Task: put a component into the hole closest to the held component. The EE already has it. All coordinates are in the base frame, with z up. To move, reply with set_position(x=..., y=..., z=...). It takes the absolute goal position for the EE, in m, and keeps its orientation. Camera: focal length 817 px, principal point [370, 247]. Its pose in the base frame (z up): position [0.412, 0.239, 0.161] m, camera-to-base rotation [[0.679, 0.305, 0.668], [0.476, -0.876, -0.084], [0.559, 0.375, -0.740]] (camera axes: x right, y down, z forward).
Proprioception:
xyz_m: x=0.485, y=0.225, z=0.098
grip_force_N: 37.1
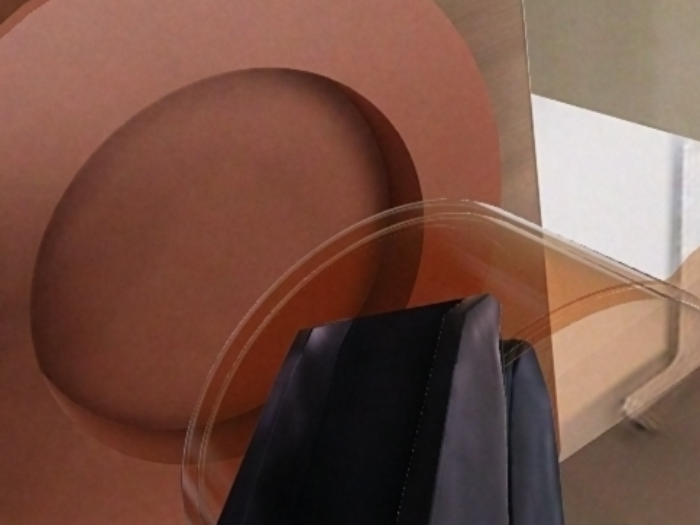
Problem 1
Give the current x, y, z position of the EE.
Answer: x=0.485, y=0.225, z=0.098
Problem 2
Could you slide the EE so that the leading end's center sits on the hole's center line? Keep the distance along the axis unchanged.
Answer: set_position(x=0.472, y=0.230, z=0.098)
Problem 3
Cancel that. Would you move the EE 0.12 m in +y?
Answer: set_position(x=0.485, y=0.345, z=0.098)
